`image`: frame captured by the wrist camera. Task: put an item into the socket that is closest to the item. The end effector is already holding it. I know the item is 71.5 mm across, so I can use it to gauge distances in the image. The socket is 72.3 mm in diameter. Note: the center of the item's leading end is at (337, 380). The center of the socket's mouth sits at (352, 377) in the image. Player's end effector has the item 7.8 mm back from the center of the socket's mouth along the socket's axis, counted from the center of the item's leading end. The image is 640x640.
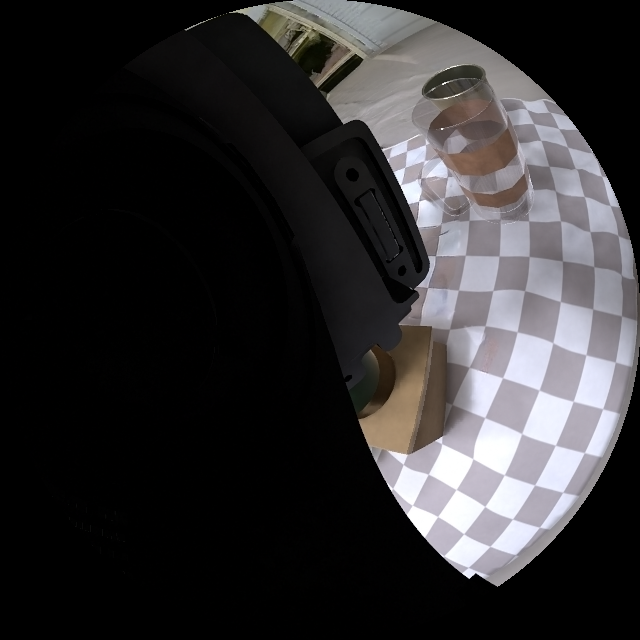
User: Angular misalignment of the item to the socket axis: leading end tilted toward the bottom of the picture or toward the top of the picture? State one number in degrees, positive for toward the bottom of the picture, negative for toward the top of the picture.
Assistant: 9

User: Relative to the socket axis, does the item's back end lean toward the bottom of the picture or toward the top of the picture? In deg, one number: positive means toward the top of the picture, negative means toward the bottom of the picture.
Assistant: 9

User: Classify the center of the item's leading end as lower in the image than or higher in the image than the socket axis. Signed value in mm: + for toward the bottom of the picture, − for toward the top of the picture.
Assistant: 4

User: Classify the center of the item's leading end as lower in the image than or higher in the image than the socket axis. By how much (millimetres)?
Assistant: 4 mm lower

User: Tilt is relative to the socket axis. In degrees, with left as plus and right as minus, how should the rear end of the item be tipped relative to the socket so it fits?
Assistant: -6°

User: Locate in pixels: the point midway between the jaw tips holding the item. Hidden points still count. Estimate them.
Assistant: (235, 282)

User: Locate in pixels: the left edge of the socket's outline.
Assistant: (314, 384)

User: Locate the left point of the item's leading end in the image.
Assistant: (302, 388)

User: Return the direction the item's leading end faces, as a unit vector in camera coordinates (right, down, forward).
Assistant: [0.55, 0.60, 0.57]

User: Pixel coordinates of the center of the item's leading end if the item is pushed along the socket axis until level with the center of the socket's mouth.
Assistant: (341, 383)
